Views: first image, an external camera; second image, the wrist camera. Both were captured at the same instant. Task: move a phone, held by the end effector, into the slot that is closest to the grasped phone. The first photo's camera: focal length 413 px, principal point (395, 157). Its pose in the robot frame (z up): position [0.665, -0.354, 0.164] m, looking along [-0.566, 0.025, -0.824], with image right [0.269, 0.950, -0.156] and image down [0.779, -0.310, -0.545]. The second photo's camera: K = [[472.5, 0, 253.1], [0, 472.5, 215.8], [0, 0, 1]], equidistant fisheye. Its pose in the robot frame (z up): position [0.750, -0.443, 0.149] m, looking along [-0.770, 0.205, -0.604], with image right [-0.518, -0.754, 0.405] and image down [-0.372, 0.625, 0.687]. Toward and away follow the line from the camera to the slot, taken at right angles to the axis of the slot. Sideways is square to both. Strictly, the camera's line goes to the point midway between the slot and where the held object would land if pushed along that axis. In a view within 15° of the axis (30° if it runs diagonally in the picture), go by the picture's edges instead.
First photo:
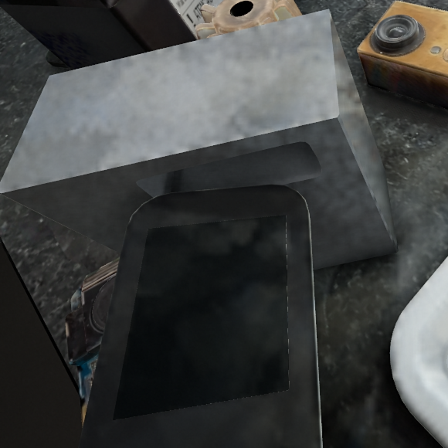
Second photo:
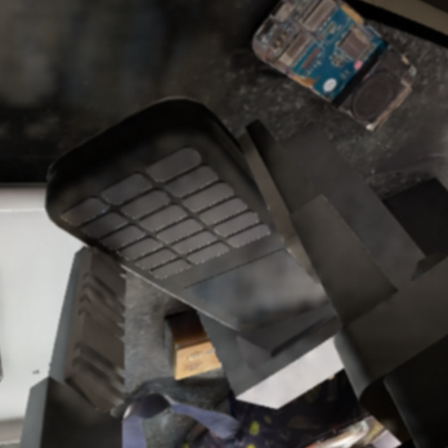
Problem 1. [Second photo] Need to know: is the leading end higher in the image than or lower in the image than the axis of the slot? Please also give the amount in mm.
higher, 7.0 mm

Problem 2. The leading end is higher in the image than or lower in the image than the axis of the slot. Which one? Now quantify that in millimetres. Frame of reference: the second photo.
higher, 7.0 mm

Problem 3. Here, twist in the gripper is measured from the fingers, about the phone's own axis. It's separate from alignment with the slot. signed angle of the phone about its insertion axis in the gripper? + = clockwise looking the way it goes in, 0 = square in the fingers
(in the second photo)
+14°

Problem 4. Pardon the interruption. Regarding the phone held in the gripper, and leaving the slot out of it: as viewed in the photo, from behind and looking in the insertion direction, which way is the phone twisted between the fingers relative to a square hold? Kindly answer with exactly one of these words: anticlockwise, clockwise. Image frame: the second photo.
clockwise

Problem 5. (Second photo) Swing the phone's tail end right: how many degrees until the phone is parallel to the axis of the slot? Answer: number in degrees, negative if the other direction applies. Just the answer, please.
+1

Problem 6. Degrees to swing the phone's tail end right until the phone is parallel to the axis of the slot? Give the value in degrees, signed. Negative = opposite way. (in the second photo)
+1

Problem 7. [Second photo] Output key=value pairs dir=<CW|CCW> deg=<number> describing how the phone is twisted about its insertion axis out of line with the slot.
dir=CW deg=16

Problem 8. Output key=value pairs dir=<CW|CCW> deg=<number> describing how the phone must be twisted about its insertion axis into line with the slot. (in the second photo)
dir=CCW deg=16
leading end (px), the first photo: (227, 198)
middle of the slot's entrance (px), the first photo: (232, 176)
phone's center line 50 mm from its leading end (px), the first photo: (212, 406)
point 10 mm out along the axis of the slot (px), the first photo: (229, 209)
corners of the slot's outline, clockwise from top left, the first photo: (128, 179), (306, 139), (327, 175), (169, 209)
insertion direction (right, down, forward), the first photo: [-0.15, -0.81, 0.56]
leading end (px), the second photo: (291, 301)
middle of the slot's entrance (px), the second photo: (292, 321)
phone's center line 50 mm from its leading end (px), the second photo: (227, 250)
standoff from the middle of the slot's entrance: 2.7 mm
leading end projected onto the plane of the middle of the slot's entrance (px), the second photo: (294, 303)
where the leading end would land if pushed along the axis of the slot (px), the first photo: (228, 190)

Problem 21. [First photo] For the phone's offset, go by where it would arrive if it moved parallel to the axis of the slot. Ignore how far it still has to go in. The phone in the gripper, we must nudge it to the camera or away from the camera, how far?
To the camera, 7.0 mm.
